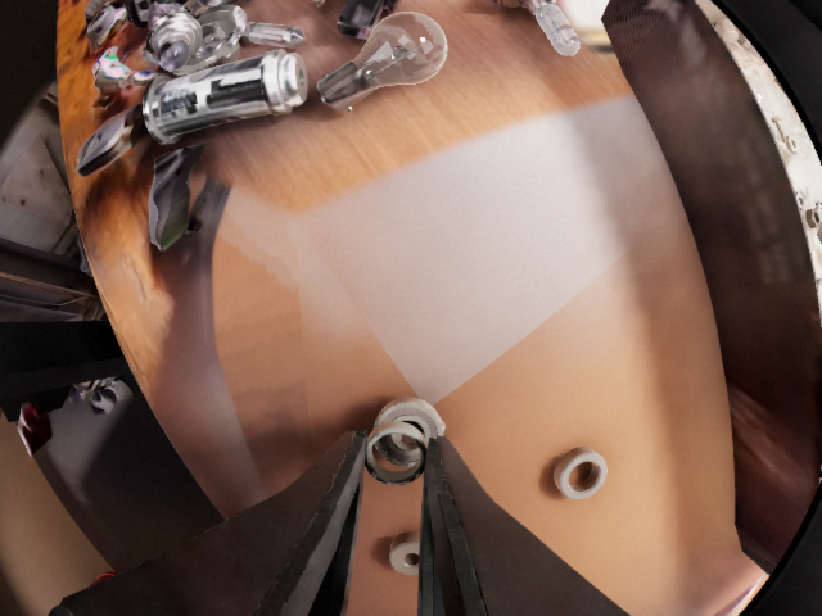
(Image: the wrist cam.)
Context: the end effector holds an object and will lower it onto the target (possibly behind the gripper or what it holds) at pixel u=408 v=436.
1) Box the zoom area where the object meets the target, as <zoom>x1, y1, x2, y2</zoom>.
<zoom>330, 340, 490, 500</zoom>
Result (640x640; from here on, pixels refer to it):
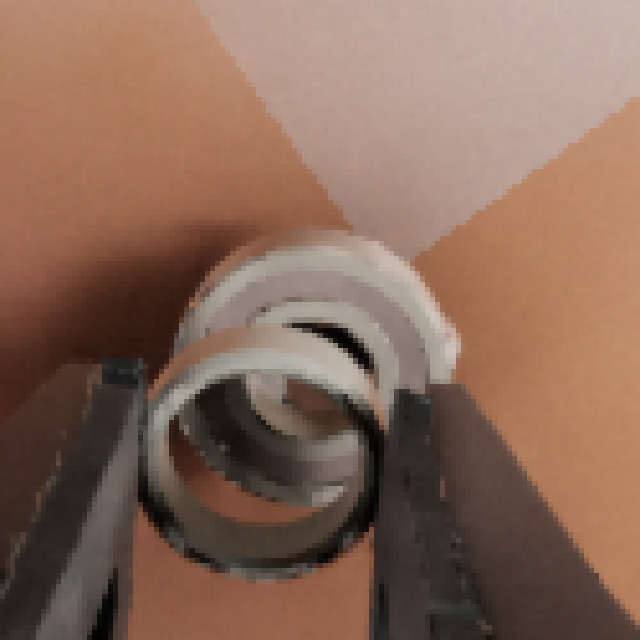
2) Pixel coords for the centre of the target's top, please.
(311, 383)
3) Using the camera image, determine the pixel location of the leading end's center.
(264, 435)
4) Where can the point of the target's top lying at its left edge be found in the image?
(169, 368)
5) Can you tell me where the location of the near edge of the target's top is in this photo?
(324, 247)
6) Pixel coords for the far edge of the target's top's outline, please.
(298, 509)
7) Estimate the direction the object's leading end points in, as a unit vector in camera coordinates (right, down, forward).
[0.01, 0.01, 1.00]
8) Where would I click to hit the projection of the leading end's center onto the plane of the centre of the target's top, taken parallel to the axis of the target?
(269, 402)
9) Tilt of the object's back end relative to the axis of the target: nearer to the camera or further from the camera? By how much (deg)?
0°
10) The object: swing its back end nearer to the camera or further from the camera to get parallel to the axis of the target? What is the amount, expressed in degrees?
0°
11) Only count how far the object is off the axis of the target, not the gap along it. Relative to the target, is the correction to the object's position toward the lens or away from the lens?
Toward the lens
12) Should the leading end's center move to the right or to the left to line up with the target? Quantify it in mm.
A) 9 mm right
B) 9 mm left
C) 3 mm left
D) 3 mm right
D
